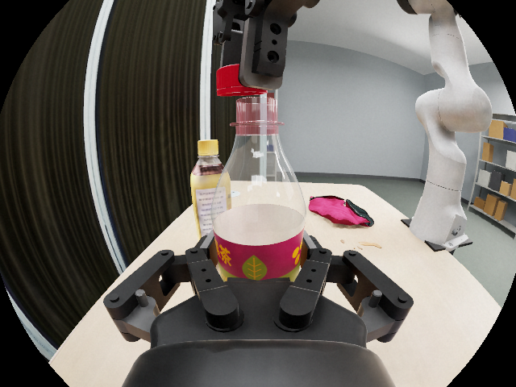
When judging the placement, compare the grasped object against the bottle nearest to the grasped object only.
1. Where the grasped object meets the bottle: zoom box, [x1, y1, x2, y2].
[190, 50, 300, 160]
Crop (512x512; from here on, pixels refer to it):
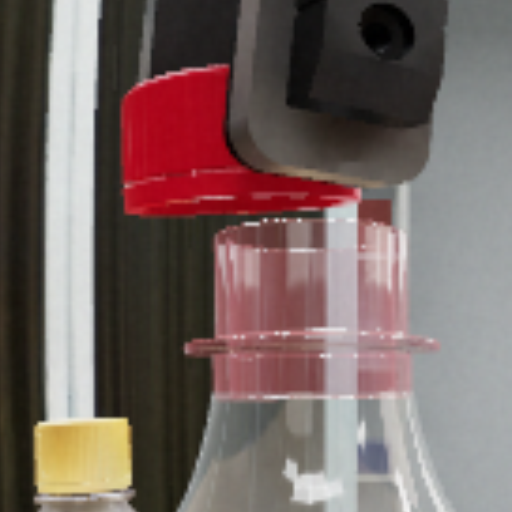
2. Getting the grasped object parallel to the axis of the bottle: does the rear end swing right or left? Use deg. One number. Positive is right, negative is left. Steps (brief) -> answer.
Leading end at (242, 205)
10 mm back along its center line: (240, 129)
If it were straight, that would be at (243, 132)
The difference has a component of 2.6 px left
At about 8.05 px/mm, that's 2.6 / 8.05 = 0.3 mm
Its rear end leans asin(0.3 / 10) = 2° that way, so its leading end points right
So: 2
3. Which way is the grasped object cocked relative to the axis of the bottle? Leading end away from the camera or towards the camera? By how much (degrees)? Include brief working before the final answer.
Leading end at (242, 205)
10 mm back along its center line: (240, 129)
If it were straight, that would be at (243, 132)
The difference has a component of 3.1 px towards the camera
At about 2.25 px/mm, that's 3.1 / 2.25 = 1.4 mm
Its rear end leans asin(1.4 / 10) = 8° that way, so its leading end points away from the camera
So: 8° away
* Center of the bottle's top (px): (310, 234)
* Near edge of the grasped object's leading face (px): (238, 195)
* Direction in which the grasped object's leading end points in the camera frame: [0.02, 0.90, 0.44]
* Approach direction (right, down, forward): [0.00, 0.95, 0.32]
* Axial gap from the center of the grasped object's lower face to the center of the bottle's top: 3.2 mm
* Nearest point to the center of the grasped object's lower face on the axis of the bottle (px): (310, 211)
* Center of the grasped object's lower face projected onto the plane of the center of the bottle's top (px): (242, 229)
